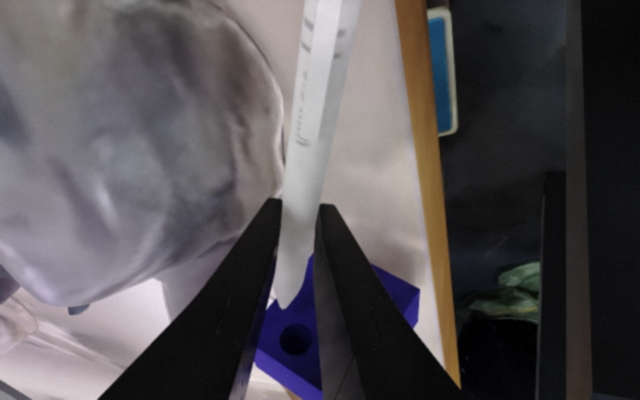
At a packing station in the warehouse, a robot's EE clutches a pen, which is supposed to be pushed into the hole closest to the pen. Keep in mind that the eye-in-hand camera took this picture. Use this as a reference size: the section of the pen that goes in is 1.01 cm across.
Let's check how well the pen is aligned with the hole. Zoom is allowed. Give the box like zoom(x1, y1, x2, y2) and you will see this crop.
zoom(190, 220, 350, 380)
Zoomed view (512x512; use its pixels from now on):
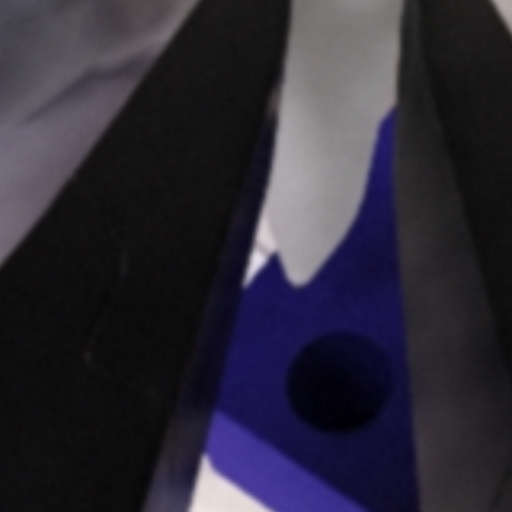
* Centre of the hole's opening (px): (339, 381)
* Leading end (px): (296, 286)
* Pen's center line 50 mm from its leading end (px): (339, 26)
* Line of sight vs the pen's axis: 27.0 degrees
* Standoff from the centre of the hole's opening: 8.3 mm
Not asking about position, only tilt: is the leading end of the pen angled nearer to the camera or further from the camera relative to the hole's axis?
Further
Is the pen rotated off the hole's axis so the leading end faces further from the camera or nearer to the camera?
Further
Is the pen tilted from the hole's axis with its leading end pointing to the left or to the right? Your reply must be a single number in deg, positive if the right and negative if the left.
-12.4
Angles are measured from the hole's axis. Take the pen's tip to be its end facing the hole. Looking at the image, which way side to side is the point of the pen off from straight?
Left
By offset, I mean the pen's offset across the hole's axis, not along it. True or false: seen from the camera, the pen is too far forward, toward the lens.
False
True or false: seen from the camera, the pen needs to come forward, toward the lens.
True
